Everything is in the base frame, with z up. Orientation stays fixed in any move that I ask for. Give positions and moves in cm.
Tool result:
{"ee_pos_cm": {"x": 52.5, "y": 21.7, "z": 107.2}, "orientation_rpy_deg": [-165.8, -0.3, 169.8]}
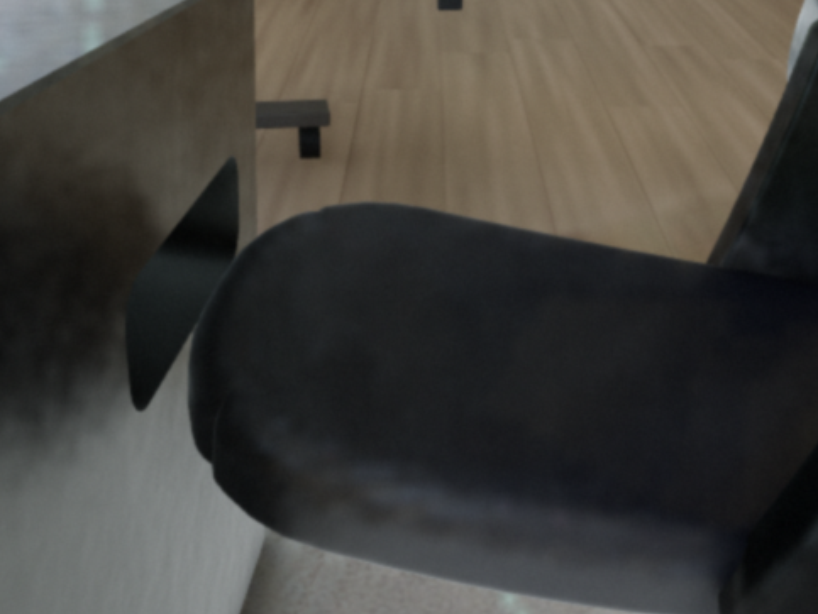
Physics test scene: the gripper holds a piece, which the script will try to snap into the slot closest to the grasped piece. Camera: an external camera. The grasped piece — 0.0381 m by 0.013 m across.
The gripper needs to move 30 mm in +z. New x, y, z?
{"x": 52.5, "y": 21.7, "z": 110.2}
